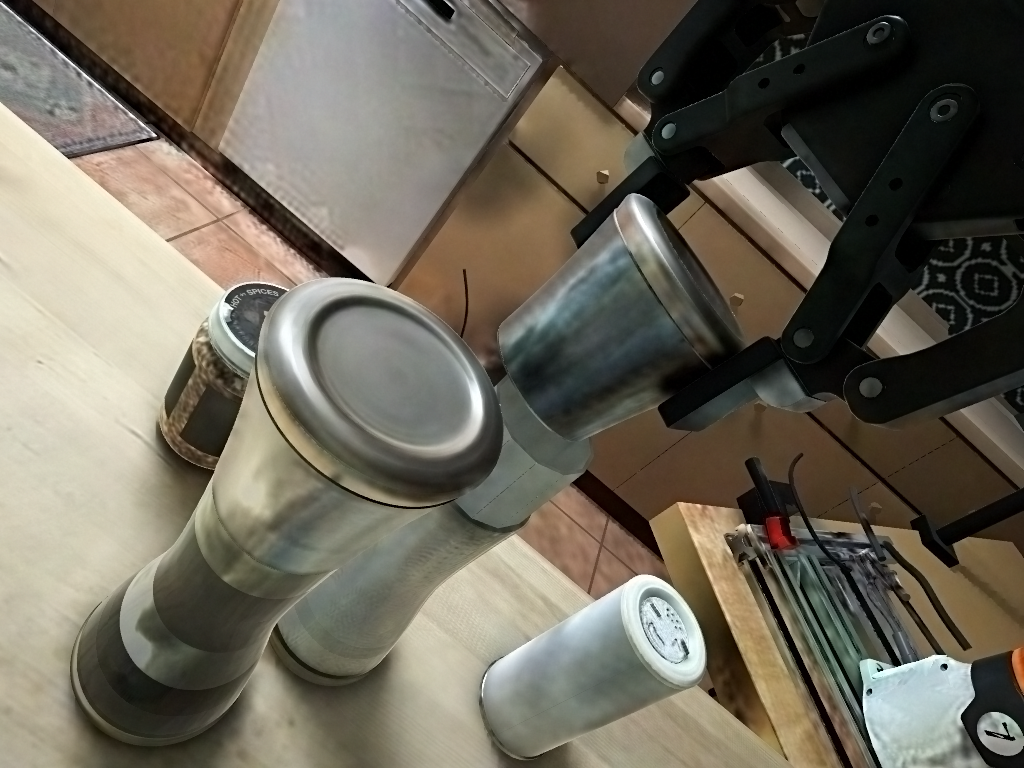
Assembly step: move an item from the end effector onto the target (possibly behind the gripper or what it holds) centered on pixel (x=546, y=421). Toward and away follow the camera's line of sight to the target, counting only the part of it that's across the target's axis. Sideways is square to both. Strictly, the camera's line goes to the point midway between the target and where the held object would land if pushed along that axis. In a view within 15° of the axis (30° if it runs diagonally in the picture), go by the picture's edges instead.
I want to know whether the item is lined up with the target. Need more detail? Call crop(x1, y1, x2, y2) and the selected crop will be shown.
crop(370, 150, 750, 530)
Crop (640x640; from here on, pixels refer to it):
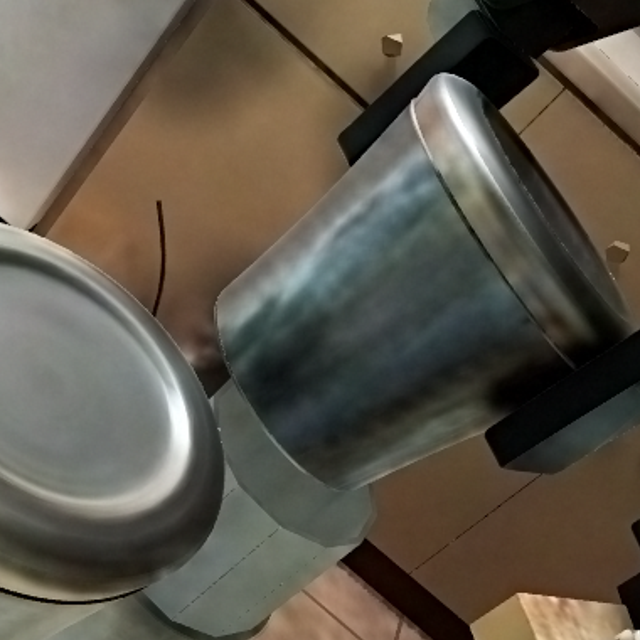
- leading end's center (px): [292, 387]
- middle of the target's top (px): [297, 456]
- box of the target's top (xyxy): [212, 373, 376, 547]
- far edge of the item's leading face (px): [321, 359]
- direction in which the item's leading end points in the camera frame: [-0.76, 0.51, 0.41]
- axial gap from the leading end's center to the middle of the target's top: 8.2 mm
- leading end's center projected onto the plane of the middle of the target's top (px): [267, 410]
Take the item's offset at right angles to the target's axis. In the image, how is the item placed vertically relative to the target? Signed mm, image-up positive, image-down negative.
+11.0 mm
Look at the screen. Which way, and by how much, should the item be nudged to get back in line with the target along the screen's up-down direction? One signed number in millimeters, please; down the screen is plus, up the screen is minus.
+11.0 mm
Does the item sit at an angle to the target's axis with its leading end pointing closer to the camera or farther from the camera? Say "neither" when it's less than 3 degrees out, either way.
closer
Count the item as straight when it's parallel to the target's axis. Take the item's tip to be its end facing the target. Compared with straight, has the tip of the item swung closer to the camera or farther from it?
closer
